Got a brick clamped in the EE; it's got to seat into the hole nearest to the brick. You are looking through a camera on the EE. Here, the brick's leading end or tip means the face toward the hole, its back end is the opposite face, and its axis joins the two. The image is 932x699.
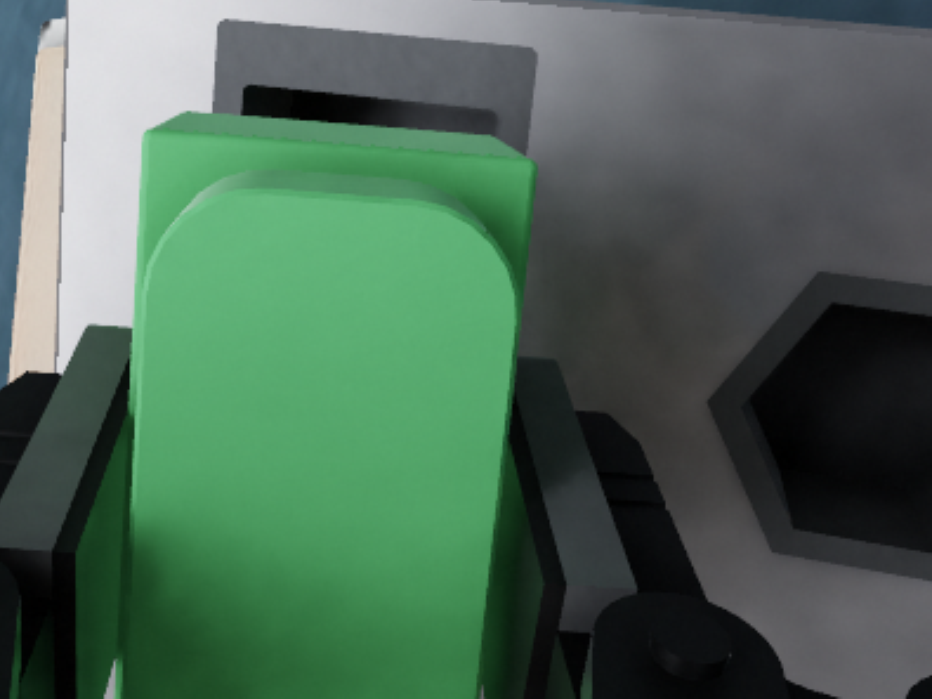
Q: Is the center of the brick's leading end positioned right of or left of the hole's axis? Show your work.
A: Leading end at (315, 431), hole at (346, 345)
Gap along the axis ≈ 31.5 mm
Pushed straight in, it lands at (385, 351)
Its miss has a component of 38.9 px right
Scale that way ≈ 7.5 px/mm
Offset = 38.9 / 7.5 = 5.2 mm
Answer: right

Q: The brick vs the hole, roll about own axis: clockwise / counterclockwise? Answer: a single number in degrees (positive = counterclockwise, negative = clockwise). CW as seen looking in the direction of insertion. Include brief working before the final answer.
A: Across its leading end, its midline runs from (160, 420) to (468, 441)
Matched to the hole, that would run from (160, 419) to (468, 442)
So it's rolled about 0°
Answer: 0

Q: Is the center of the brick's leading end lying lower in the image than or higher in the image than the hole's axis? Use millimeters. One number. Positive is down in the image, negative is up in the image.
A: 0.4

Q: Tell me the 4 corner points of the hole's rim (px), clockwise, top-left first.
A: (243, 83), (498, 110), (446, 598), (213, 551)

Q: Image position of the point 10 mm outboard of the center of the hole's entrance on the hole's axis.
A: (325, 367)

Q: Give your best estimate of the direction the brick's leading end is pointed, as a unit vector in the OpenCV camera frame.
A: [-0.03, -0.18, 0.98]

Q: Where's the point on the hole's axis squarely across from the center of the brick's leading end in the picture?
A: (267, 423)
